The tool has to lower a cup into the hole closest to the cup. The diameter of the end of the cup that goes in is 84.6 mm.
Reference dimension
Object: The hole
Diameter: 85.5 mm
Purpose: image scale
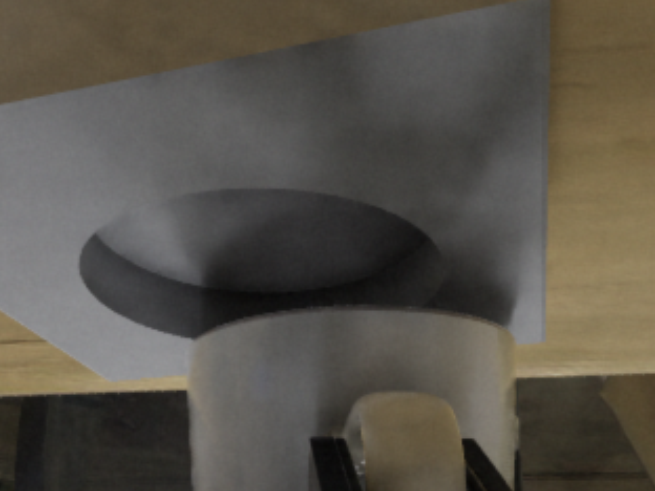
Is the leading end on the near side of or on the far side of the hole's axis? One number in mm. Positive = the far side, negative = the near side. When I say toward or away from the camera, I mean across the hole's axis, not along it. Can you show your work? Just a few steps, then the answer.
Leading end at (347, 351), hole at (261, 282)
Gap along the axis ≈ 8.8 mm
Pushed straight in, it lands at (347, 319)
Its miss has a component of 37.4 px to the far side
Scale that way ≈ 1.6 px/mm
Offset = 37.4 / 1.6 = 23.4 mm
So: 23.4
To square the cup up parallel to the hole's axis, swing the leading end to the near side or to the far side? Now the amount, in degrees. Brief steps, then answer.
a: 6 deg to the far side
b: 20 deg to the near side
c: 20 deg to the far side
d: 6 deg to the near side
If it were straight, the cup would be seen about 70° from end-on
It's seen about 76° from end-on
Its rear end leans 76 - 70 = 6° to the far side, so its leading end points to the near side
So: a
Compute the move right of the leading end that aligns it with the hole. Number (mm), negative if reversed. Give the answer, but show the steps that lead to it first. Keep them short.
Leading end at (347, 351), hole at (261, 282)
Gap along the axis ≈ 8.8 mm
Pushed straight in, it lands at (347, 319)
Its miss has a component of 85.5 px right
Scale that way ≈ 4.03 px/mm
Offset = 85.5 / 4.03 = 21.2 mm
So: -21.2
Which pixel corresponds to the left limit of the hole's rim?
(83, 284)
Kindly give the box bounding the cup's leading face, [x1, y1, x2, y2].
[185, 302, 515, 385]
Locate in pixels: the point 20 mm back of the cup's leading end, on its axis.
(349, 427)
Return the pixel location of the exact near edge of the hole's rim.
(250, 188)
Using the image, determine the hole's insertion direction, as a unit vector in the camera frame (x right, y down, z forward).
[0.01, -0.98, 0.21]
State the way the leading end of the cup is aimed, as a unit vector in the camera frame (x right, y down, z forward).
[-0.01, -0.99, 0.11]
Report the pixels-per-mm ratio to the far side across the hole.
1.8
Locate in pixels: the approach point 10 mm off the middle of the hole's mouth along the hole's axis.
(261, 322)
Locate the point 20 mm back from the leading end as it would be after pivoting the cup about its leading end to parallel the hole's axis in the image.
(348, 426)
